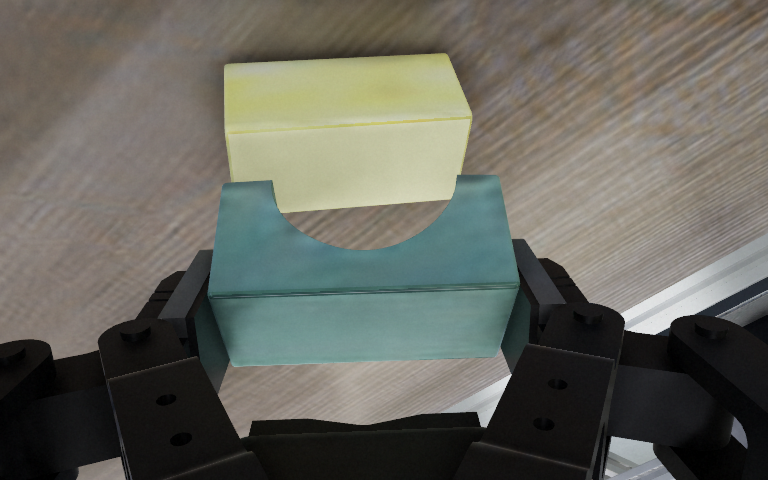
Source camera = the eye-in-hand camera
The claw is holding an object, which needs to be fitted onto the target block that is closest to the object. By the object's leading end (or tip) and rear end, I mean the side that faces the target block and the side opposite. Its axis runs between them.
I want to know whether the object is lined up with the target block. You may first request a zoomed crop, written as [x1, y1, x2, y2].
[190, 10, 590, 410]
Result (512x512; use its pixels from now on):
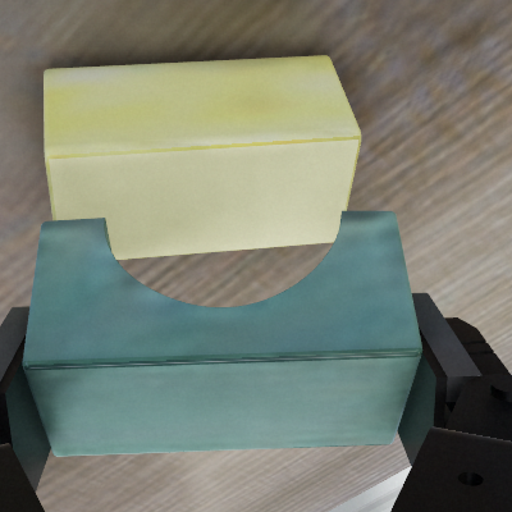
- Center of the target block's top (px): [205, 205]
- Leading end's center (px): [219, 269]
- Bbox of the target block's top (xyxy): [39, 136, 364, 268]
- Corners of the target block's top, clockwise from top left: [39, 156], [364, 136], [344, 245], [58, 268]
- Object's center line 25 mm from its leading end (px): [222, 385]
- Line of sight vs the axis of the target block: 42.8 degrees
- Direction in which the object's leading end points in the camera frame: [-0.04, -0.79, 0.61]
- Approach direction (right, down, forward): [-0.16, -0.74, 0.65]

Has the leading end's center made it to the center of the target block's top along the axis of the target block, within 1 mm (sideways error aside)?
No
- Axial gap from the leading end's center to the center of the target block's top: 17.5 mm
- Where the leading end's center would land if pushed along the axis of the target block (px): [207, 205]

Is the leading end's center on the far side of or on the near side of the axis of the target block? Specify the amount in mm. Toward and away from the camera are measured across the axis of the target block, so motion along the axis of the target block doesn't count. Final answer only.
Far side, 0.2 mm

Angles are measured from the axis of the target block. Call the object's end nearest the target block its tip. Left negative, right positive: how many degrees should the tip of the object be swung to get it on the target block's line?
-7.2°

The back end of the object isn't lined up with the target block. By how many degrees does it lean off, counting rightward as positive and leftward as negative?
-7.2°

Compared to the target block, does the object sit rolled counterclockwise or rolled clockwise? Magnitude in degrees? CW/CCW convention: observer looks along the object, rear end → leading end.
Counterclockwise, 3.0 degrees

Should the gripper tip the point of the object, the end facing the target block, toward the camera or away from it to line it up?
Away from it

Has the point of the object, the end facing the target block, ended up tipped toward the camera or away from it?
Toward the camera
